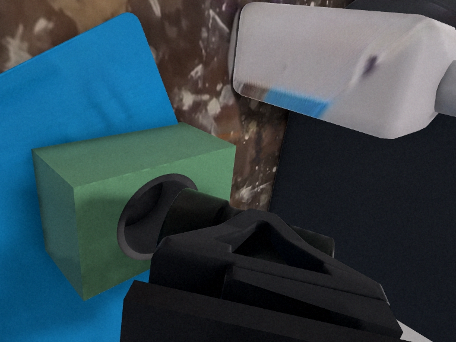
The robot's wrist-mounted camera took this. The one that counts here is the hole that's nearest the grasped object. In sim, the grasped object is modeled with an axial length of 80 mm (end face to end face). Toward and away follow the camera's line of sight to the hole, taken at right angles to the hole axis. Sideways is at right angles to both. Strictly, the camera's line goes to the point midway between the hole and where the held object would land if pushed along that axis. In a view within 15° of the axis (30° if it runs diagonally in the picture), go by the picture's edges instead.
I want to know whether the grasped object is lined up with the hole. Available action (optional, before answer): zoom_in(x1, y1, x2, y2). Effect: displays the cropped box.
zoom_in(60, 82, 320, 342)
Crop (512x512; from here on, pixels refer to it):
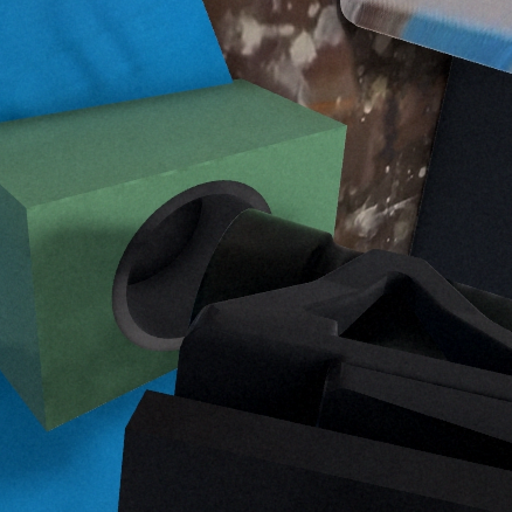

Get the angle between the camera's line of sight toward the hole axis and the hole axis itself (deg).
47

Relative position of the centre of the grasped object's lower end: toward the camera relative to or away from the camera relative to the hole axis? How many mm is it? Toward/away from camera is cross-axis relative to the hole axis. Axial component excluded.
3.7 mm toward

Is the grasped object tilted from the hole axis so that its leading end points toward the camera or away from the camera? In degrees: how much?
24 degrees toward

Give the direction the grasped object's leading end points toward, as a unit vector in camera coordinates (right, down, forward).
[-0.94, -0.29, 0.17]

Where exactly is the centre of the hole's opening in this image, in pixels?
(200, 267)

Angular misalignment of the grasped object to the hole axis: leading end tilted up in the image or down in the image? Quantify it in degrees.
17 degrees down

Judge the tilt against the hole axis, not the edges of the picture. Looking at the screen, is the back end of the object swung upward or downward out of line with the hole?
upward

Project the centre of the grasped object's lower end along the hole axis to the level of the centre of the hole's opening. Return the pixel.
(194, 260)

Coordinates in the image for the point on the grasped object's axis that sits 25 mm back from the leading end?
(311, 313)

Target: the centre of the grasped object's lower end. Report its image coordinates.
(224, 284)

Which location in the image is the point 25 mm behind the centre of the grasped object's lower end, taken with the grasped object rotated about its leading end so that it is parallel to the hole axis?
(286, 330)

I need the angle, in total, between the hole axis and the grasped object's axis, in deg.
29
